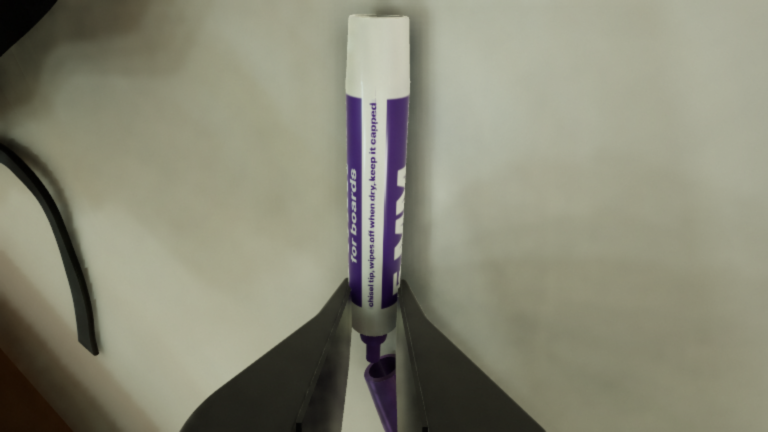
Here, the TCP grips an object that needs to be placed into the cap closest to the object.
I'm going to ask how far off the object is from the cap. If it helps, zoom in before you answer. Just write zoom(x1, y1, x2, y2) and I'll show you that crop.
zoom(290, 280, 410, 400)
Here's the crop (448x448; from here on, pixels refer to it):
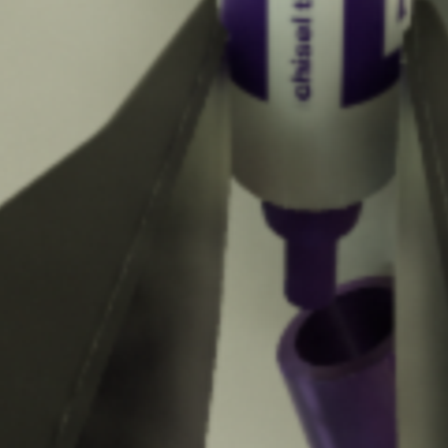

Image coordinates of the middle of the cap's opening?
[348, 325]

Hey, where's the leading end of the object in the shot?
[310, 306]

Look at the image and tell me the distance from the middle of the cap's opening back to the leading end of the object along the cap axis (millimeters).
4 mm

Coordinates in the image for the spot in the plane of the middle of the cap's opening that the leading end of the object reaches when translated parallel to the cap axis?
[323, 336]

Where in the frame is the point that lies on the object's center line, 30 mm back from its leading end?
[314, 51]

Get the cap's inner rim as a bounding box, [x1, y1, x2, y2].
[294, 286, 402, 366]

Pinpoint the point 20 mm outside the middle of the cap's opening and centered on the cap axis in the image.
[269, 151]

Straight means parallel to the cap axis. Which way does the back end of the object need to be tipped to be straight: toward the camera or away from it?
The back end needs to be tipped away from the camera.

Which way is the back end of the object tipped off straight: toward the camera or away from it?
The back end is tipped toward the camera.

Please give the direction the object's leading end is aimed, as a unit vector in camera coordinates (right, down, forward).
[-0.02, 0.89, 0.45]

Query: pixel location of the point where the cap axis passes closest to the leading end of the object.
[334, 295]

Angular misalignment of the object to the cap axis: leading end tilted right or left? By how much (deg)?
Left, 19 degrees

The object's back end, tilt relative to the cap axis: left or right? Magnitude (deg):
Right, 19 degrees
